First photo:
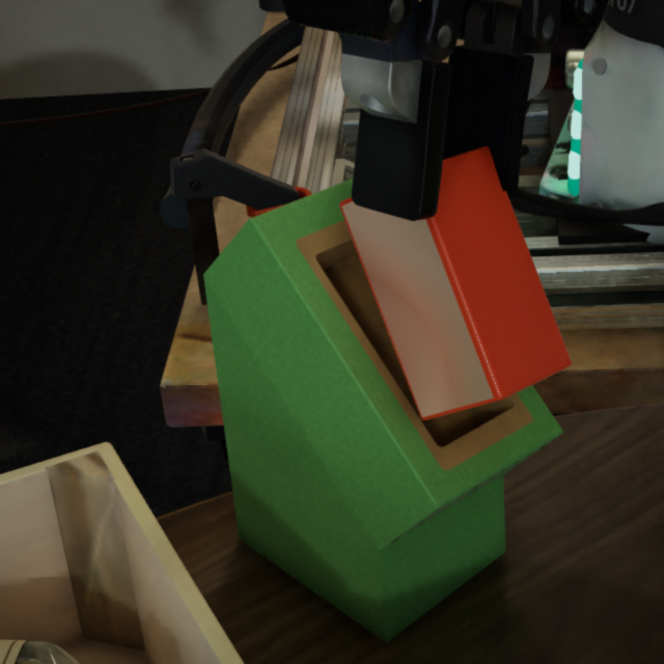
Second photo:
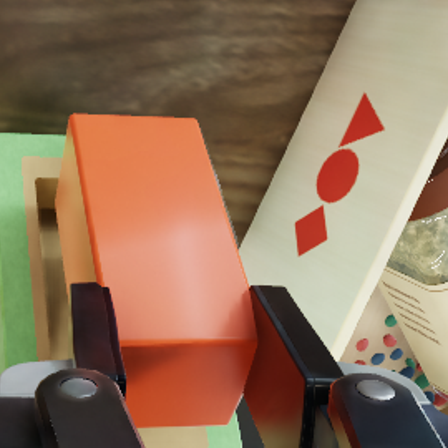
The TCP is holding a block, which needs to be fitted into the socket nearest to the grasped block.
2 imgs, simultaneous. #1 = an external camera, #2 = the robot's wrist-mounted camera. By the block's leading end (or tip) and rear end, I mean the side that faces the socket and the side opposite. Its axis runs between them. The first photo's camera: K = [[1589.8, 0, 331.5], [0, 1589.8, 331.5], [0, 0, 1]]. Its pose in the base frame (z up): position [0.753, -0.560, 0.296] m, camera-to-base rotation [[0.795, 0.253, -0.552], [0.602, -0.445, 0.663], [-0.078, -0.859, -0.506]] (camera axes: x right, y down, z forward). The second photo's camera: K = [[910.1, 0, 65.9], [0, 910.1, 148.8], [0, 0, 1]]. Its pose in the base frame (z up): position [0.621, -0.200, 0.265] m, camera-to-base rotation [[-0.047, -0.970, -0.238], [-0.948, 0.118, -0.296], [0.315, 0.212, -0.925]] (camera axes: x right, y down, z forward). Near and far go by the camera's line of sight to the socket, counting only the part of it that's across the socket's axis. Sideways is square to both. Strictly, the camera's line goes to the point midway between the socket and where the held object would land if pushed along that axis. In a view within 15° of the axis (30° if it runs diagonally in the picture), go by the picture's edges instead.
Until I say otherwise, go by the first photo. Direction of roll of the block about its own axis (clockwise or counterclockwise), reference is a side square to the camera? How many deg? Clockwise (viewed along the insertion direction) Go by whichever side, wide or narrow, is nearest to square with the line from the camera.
counterclockwise, 1°

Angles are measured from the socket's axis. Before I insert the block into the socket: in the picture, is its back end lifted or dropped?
Dropped

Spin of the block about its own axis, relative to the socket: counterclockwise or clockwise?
clockwise

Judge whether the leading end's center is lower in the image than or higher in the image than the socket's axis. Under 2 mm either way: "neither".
higher

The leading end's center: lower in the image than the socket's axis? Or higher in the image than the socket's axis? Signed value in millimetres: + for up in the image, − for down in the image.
+6.4

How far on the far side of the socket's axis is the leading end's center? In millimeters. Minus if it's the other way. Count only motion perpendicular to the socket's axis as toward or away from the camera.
-0.6
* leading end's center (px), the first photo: [416, 297]
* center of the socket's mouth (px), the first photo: [415, 331]
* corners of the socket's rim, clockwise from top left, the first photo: [313, 255], [393, 221], [515, 405], [439, 449]
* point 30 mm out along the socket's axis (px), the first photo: [475, 277]
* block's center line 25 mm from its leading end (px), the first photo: [482, 273]
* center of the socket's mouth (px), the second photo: [109, 294]
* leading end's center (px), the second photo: [133, 304]
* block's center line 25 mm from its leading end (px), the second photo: [158, 229]
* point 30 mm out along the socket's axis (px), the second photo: [149, 240]
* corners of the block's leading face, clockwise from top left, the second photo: [53, 202], [171, 205], [229, 427], [85, 431]
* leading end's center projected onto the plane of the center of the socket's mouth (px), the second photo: [120, 320]
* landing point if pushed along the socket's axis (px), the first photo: [398, 314]
